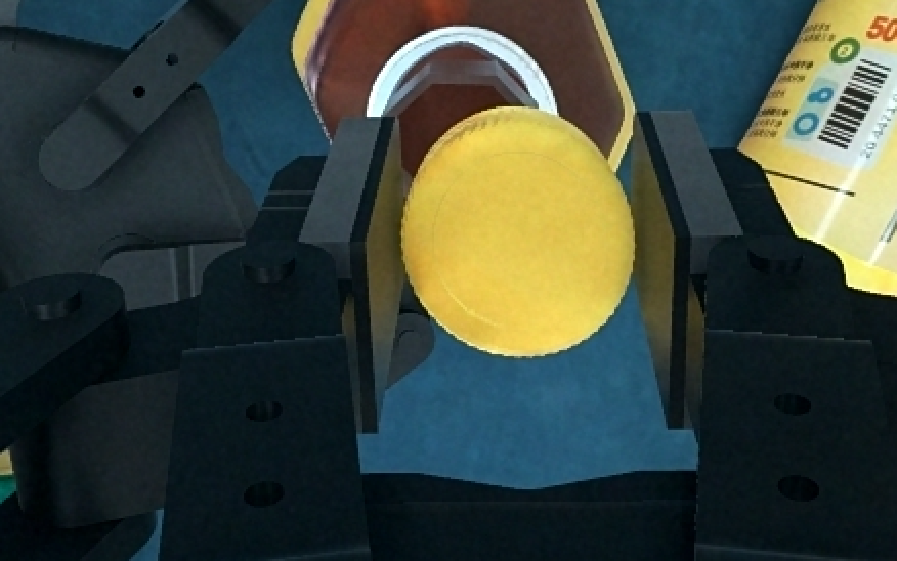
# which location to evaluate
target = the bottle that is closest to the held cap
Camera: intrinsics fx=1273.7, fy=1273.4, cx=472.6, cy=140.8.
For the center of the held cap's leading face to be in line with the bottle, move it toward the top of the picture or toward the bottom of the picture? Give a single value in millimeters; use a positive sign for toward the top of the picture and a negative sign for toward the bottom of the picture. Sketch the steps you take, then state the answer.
Leading end at (519, 215), bottle at (459, 155)
Gap along the axis ≈ 8.7 mm
Pushed straight on, it lands at (518, 199)
Its miss has a component of 43.0 px toward the bottom of the picture
Scale that way ≈ 6.91 px/mm
Offset = 43.0 / 6.91 = 6.2 mm
Final answer: 6.2
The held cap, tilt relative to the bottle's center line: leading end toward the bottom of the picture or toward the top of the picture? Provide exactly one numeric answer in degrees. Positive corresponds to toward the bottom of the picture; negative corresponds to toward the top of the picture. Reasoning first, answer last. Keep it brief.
Leading end at (519, 215)
10 mm back along its center line: (520, 227)
If it were straight, that would be at (520, 236)
The difference has a component of 8.9 px toward the top of the picture
At about 7.61 px/mm, that's 8.9 / 7.61 = 1.2 mm
Its back end leans asin(1.2 / 10) = 7° that way, so its leading end points toward the bottom of the picture
Final answer: 7
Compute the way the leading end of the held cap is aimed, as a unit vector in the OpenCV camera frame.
[0.02, -0.09, 1.00]
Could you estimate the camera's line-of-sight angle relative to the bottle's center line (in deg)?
13°
